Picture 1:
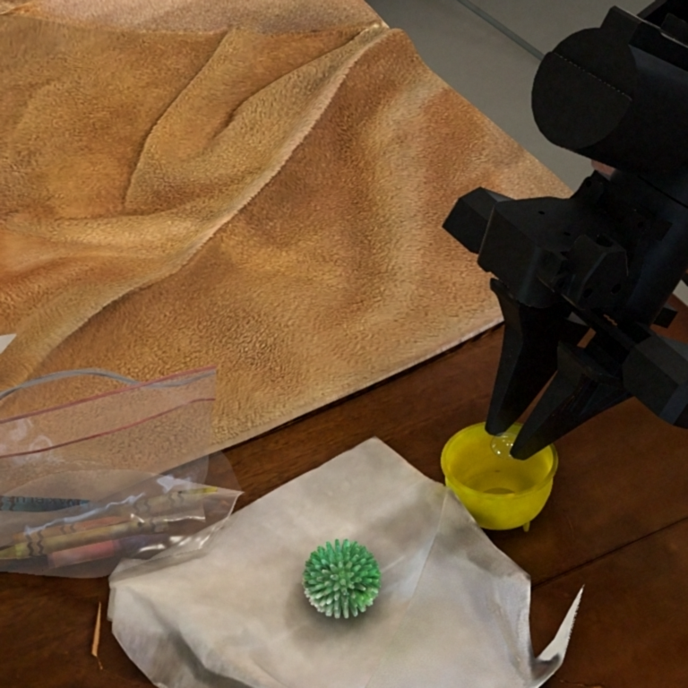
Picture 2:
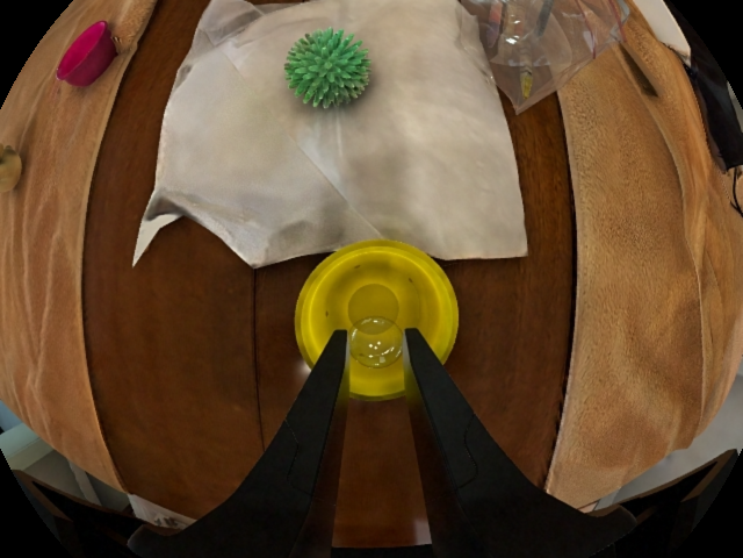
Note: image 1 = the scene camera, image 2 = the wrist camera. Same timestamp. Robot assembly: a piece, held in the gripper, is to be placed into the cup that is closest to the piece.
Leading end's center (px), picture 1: (507, 450)
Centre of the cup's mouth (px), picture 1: (499, 457)
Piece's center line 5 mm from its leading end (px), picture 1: (508, 442)
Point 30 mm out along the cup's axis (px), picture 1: (498, 413)
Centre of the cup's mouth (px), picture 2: (378, 324)
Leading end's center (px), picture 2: (375, 339)
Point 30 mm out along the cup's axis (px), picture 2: (387, 349)
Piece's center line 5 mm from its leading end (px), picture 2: (376, 345)
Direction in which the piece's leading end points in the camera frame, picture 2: [-0.07, -0.21, 0.98]
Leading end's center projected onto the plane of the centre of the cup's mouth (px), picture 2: (374, 336)
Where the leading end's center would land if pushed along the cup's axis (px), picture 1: (507, 456)
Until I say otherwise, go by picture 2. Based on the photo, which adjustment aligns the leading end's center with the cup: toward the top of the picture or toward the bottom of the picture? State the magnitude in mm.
4.2 mm up
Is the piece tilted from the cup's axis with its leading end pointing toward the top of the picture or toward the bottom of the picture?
Up
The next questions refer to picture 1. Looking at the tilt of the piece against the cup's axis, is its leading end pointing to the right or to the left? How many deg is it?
7° left
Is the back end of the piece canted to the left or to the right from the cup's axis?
Right
